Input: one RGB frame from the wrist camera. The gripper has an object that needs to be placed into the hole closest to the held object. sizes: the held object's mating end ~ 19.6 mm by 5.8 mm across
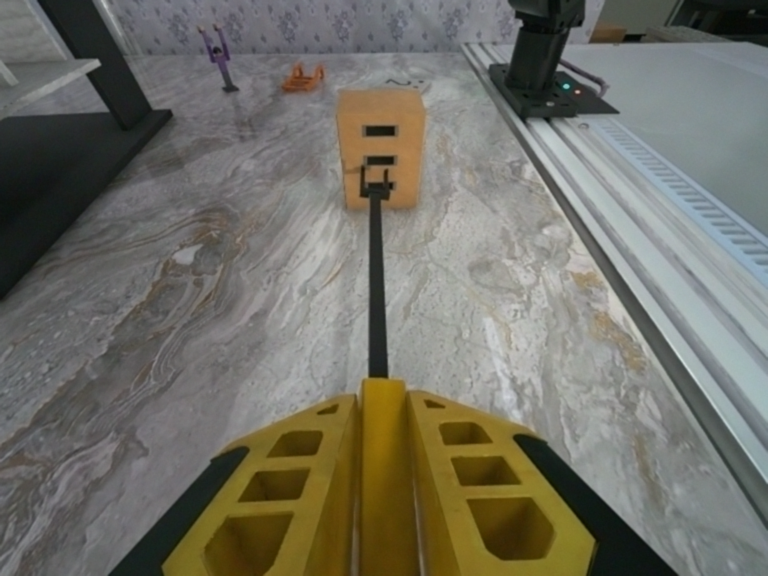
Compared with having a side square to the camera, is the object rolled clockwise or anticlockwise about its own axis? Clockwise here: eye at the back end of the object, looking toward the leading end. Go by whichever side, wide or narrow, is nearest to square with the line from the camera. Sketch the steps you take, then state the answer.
Across its leading end, its midline runs from [360, 168] to [387, 172]
Square to the camera, that would run from [360, 170] to [387, 170]
So it's rolled about 9° clockwise
Answer: clockwise
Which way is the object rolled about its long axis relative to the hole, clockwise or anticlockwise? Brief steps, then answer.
Across its leading end, its midline runs from [360, 168] to [387, 172]
Matched to the hole, that would run from [360, 170] to [387, 170]
So it's rolled about 9° clockwise
Answer: clockwise
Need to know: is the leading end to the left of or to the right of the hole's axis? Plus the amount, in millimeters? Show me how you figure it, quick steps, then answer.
Leading end at [374, 170], hole at [380, 160]
Gap along the axis ≈ 11.1 mm
Pushed straight in, it lands at [374, 162]
Its miss has a component of 6.3 px to the left
Scale that way ≈ 1.35 px/mm
Offset = 6.3 / 1.35 = 4.7 mm
Answer: left, 4.7 mm
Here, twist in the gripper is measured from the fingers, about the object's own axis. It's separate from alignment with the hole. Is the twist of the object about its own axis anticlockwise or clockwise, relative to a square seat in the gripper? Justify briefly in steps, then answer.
Across its leading end, its midline runs from [360, 168] to [387, 172]
Square in the fingers, that would run from [360, 170] to [387, 169]
So it's rolled about 10° clockwise
Answer: clockwise
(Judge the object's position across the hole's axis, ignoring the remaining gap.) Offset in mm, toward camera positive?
-1.3 mm
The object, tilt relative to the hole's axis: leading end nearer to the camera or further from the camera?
further
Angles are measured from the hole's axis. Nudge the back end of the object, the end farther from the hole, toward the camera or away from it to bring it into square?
Away from it
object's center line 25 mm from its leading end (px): [374, 188]
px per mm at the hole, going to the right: 1.3
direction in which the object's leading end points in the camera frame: [-0.03, -0.75, 0.67]
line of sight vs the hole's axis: 27°
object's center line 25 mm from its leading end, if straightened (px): [374, 189]
